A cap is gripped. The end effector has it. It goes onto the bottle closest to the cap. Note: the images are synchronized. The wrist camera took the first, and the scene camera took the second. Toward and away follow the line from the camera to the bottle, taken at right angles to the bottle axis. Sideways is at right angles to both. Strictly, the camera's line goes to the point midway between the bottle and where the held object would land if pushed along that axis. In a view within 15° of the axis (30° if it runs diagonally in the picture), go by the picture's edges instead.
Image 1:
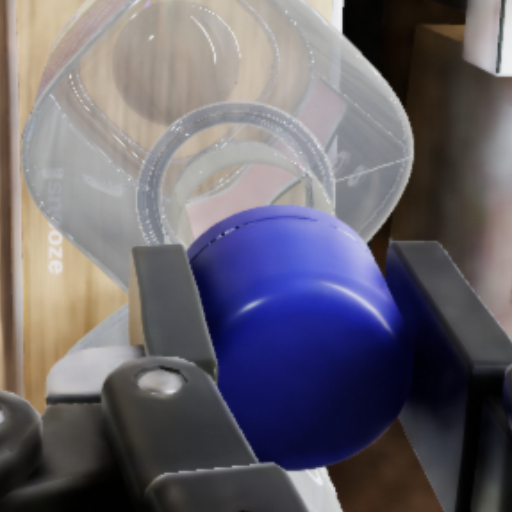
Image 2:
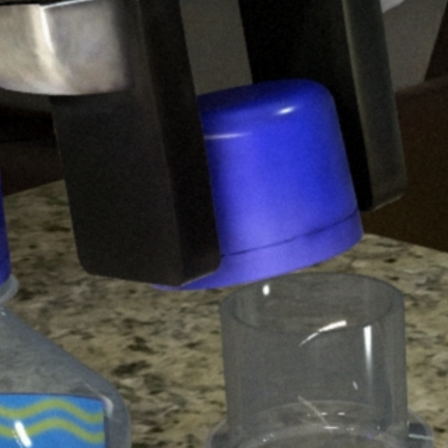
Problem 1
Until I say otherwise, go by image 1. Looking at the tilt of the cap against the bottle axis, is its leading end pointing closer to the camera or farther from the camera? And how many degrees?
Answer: 11° closer
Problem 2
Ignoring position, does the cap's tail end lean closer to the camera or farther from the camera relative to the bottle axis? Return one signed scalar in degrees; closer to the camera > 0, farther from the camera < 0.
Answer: -11
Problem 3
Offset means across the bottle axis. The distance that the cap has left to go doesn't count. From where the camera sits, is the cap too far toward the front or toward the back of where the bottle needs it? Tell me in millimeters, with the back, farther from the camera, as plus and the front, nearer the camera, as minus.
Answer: +8.4 mm
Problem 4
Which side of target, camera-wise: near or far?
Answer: Far.
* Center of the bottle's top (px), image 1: (251, 234)
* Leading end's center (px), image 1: (273, 299)
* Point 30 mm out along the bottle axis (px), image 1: (281, 303)
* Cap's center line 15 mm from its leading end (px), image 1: (292, 356)
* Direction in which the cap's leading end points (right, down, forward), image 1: [-0.01, -0.41, 0.91]
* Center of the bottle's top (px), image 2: (311, 302)
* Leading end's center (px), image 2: (255, 257)
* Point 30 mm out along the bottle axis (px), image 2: (301, 86)
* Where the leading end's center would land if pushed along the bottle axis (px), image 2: (257, 295)
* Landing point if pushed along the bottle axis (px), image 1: (268, 286)
